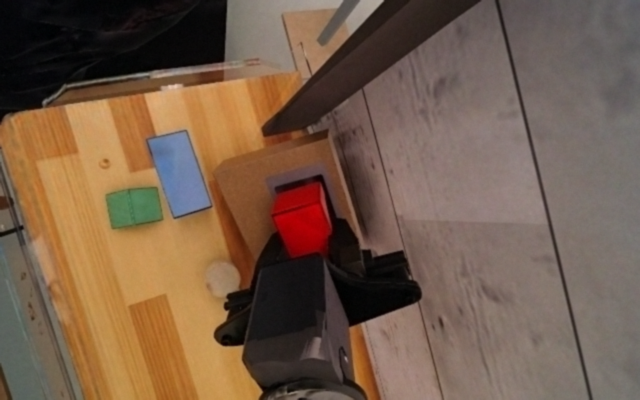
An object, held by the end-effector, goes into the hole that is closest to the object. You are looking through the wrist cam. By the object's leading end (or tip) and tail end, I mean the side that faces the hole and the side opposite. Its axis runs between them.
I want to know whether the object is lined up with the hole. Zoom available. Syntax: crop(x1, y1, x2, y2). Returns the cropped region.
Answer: crop(240, 140, 430, 330)
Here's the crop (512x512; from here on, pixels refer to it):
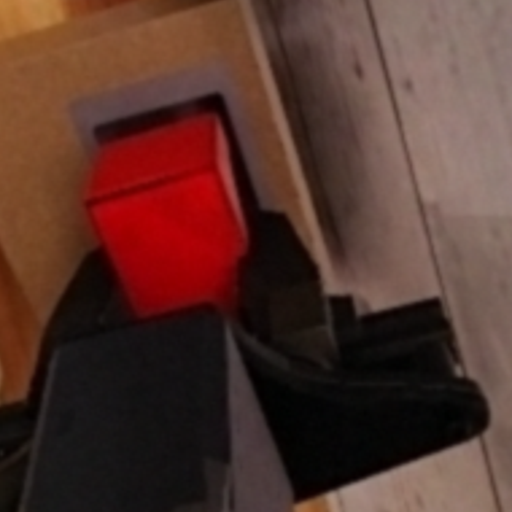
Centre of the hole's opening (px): (196, 220)
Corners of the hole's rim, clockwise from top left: (90, 126), (221, 90), (293, 305), (175, 332)
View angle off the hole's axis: 30°
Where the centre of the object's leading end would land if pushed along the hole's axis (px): (201, 210)
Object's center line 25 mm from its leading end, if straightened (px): (189, 294)
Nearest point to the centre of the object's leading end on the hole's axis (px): (192, 247)

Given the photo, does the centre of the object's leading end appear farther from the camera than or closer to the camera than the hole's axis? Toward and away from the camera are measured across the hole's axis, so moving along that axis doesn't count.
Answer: Closer

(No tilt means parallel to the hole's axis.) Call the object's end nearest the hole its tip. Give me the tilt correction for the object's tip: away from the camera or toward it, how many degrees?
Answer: Toward the camera, 3°

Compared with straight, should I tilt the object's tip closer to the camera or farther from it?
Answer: Closer to the camera.

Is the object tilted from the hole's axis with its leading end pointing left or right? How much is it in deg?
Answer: Left, 3°

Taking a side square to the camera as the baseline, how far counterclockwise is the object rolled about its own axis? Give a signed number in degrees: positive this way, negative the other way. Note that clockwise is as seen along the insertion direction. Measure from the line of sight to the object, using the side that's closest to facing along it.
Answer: +21
